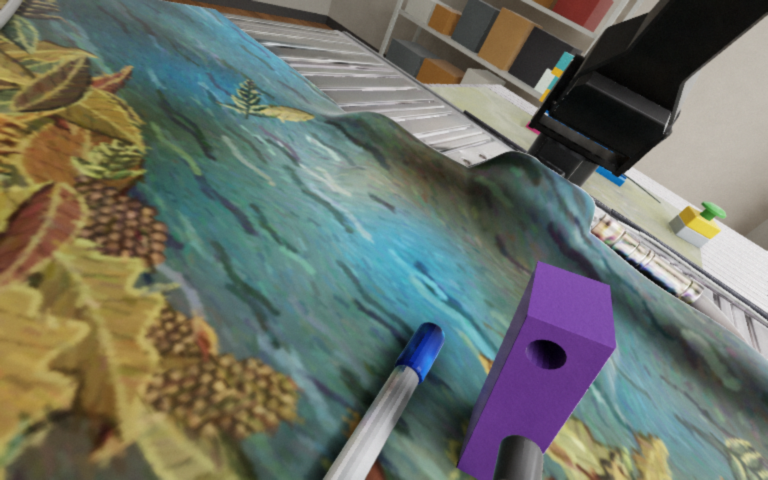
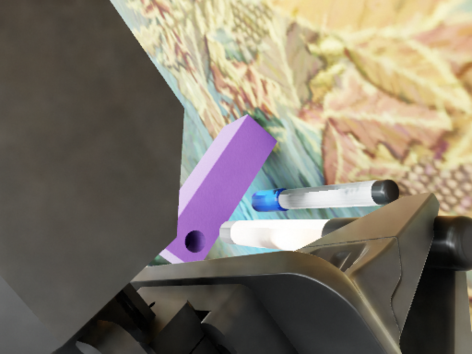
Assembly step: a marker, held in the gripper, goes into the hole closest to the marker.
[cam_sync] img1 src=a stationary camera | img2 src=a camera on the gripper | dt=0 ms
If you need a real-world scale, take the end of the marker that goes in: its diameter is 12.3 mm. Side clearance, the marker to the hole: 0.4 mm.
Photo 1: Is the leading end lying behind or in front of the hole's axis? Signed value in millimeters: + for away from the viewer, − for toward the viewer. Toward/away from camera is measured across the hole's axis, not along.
7.2
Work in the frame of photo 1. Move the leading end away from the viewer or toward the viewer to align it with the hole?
toward
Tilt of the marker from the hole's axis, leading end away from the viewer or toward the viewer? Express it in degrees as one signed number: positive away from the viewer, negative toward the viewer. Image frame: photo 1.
1.0
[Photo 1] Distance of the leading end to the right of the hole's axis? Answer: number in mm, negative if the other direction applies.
-3.3
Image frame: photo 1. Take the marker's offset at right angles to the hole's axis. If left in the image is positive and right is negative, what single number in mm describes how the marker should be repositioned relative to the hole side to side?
-3.3 mm
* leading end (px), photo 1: (521, 446)
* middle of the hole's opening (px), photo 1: (545, 354)
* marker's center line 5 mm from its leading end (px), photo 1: (519, 461)
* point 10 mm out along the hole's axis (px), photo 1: (543, 375)
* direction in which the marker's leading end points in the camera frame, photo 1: [0.42, -0.42, 0.80]
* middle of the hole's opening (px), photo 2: (195, 241)
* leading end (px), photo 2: (228, 232)
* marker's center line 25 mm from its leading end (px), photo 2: (250, 233)
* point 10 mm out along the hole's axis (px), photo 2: (201, 241)
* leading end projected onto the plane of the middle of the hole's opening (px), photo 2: (204, 231)
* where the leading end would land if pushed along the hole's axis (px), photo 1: (533, 367)
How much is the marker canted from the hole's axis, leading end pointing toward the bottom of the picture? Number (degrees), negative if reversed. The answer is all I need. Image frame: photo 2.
-1.0
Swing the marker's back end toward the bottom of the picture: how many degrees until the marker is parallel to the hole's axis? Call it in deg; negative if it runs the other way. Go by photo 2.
-1.0
